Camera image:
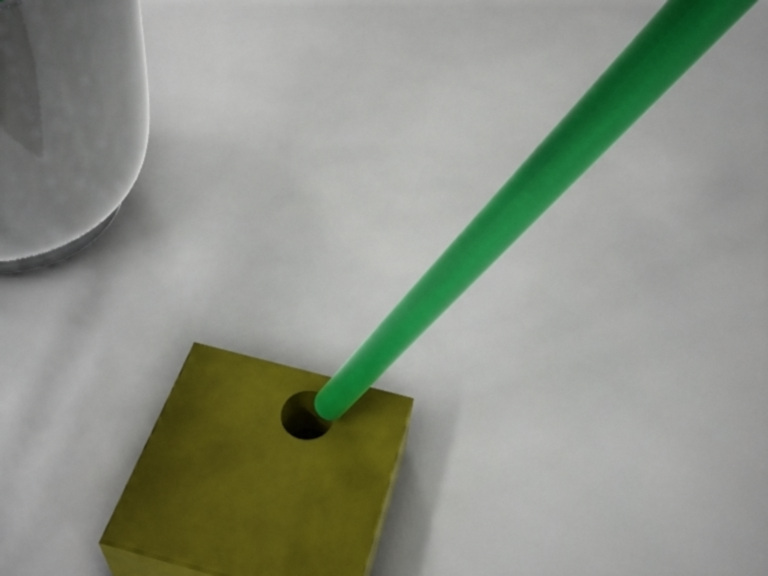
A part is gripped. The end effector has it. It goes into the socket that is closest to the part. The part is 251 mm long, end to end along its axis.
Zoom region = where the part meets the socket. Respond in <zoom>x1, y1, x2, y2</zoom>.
<zoom>250, 320, 430, 500</zoom>
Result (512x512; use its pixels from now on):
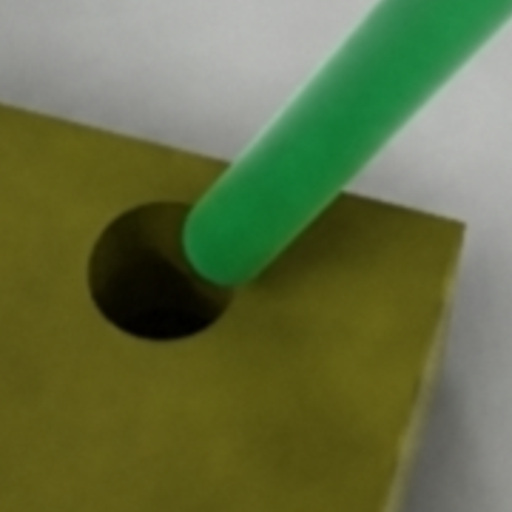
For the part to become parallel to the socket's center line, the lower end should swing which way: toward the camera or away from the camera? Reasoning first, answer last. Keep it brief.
Lower end at [227, 239]
30 mm back along its center line: [354, 106]
If it were straight, that would be at [233, 28]
The difference has a component of 62.8 px toward the camera
At about 11.22 px/mm, that's 62.8 / 11.22 = 5.6 mm
Its rear end leans asin(5.6 / 30) = 11° that way, so its lower end points away from the camera
=> Toward
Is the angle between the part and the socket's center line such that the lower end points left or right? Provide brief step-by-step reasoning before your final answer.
Lower end at [227, 239]
30 mm back along its center line: [354, 106]
If it were straight, that would be at [233, 28]
The difference has a component of 121.0 px right
At about 13.61 px/mm, that's 121.0 / 13.61 = 8.9 mm
Its rear end leans asin(8.9 / 30) = 17° that way, so its lower end points left
=> Left
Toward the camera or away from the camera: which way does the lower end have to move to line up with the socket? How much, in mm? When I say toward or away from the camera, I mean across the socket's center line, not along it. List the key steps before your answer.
Lower end at [227, 239], socket at [164, 269]
Gap along the axis ≈ 3.2 mm
Pushed straight in, it lands at [226, 259]
Its miss has a component of 10.7 px away from the camera
Scale that way ≈ 10.45 px/mm
Offset = 10.7 / 10.45 = 1.0 mm
=> Toward, 1.0 mm
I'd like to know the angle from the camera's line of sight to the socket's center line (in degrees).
30 degrees
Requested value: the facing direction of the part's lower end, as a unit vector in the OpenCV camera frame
[-0.36, 0.43, 0.83]
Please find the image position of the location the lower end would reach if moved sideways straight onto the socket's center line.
[164, 249]
